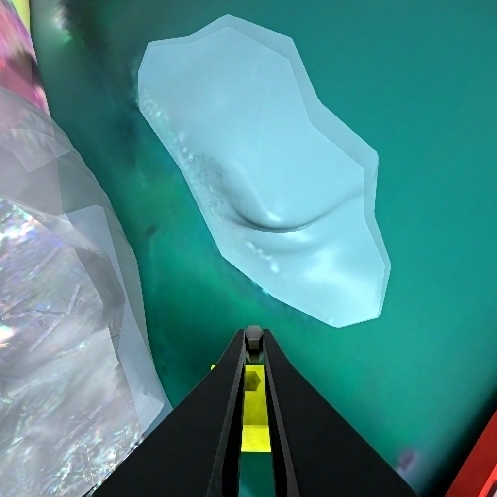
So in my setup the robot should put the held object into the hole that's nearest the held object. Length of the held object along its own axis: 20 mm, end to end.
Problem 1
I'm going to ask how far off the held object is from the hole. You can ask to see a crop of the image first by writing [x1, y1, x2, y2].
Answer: [210, 290, 320, 400]
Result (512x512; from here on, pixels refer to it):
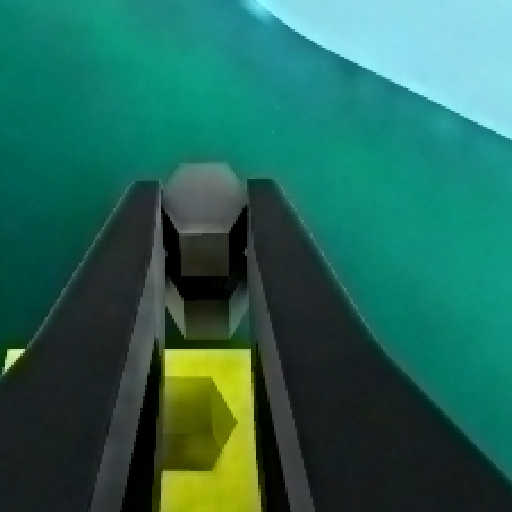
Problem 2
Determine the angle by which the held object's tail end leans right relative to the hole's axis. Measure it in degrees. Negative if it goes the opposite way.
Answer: -1
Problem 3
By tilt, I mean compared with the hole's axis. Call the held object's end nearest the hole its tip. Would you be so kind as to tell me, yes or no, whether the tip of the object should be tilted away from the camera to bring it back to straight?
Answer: No
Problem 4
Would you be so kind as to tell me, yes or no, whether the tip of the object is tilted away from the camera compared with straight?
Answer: Yes
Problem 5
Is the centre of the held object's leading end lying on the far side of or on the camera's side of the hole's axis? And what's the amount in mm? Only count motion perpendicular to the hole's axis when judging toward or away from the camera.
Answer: 1 mm to the camera's side
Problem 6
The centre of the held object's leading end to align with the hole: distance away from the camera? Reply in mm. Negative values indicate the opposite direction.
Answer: 1
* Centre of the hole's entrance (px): (185, 421)
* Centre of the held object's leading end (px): (207, 305)
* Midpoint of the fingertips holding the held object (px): (205, 223)
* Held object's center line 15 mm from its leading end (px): (204, 223)
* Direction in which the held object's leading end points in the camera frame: [0.04, 0.86, 0.51]
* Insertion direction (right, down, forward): [0.03, 0.90, 0.44]
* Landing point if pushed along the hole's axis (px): (210, 425)
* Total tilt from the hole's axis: 5 degrees
